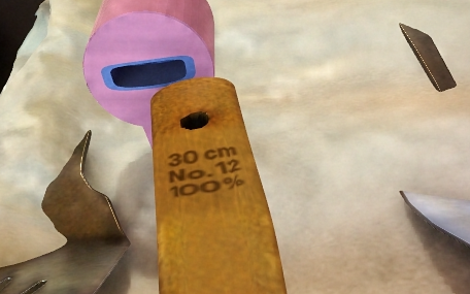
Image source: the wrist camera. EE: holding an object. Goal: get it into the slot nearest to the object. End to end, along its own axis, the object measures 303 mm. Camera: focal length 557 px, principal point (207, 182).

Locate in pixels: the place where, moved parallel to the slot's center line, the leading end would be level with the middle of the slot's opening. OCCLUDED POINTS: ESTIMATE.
(193, 53)
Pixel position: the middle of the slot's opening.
(148, 74)
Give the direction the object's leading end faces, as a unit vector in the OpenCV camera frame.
[-0.10, -0.63, 0.77]
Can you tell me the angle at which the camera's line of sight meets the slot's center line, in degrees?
31.0
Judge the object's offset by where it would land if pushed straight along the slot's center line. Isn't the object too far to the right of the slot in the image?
Yes
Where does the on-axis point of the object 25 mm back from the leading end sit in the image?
(200, 143)
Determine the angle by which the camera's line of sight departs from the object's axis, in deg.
29.8
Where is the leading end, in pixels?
(191, 89)
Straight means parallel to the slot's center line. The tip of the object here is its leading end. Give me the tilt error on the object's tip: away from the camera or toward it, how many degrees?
Away from the camera, 3.2°
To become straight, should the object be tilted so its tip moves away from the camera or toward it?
It should be tilted so its tip moves toward the camera.
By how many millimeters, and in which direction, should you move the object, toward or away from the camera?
8.9 mm away from the camera
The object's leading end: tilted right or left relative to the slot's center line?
left
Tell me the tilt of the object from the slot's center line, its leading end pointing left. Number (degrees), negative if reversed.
5.9
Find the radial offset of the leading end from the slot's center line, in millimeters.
15.4
